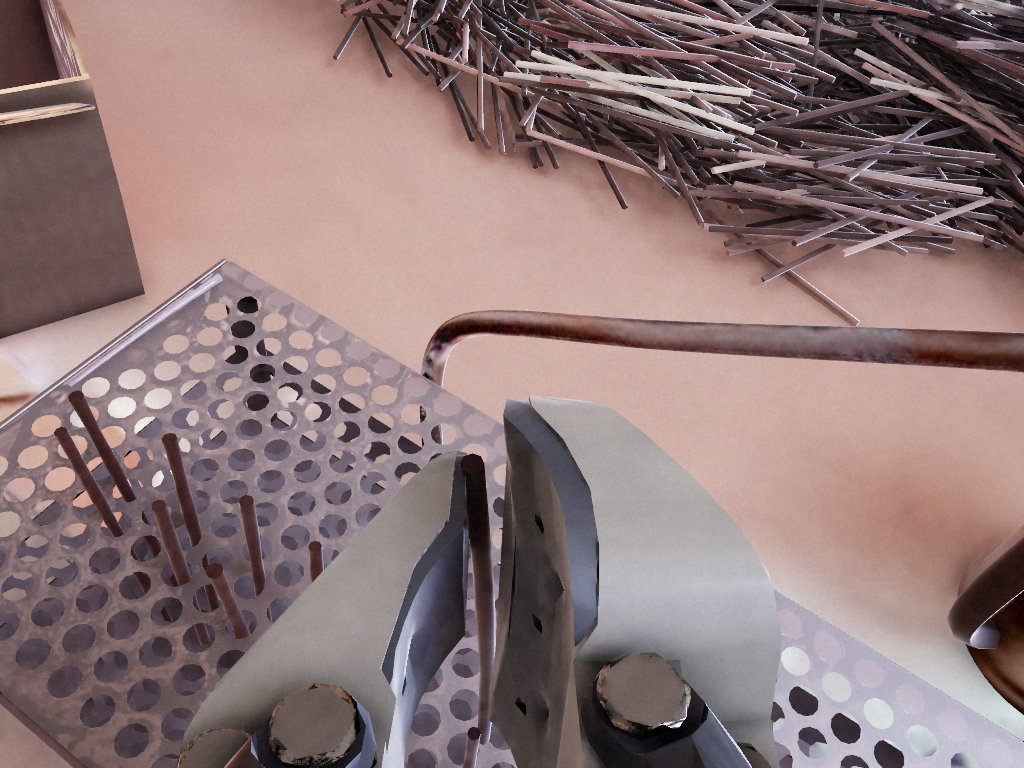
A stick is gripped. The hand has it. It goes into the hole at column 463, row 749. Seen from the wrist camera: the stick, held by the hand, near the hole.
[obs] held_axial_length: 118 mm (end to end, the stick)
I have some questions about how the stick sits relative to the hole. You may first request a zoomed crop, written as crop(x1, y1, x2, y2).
crop(440, 668, 540, 768)
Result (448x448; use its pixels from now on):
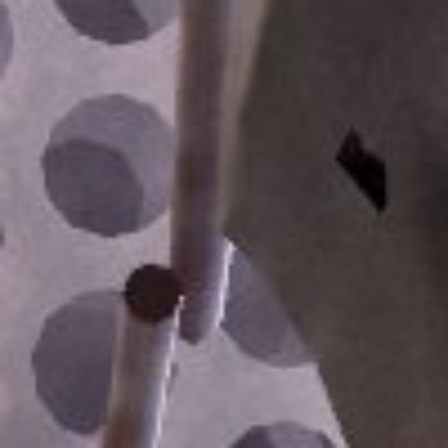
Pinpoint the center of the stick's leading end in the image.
(194,316)
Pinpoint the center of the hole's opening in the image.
(105,363)
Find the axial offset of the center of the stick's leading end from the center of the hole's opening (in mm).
14.9
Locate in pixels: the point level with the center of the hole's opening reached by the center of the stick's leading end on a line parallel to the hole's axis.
(173,398)
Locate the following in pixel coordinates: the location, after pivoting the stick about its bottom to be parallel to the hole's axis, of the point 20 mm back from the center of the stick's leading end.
(226,190)
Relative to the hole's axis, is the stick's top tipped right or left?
Left
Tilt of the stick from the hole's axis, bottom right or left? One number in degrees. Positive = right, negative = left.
5
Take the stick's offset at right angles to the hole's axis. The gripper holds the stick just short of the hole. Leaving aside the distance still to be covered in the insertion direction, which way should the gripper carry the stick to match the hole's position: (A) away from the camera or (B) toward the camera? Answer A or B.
A
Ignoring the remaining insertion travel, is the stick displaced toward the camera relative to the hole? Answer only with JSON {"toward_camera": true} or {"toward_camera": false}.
{"toward_camera": true}
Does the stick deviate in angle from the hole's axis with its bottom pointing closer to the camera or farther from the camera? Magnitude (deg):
1 deg farther
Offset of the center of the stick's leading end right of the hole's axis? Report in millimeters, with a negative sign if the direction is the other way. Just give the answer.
4.1
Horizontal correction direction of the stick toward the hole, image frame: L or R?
L
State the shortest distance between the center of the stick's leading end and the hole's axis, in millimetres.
4.2
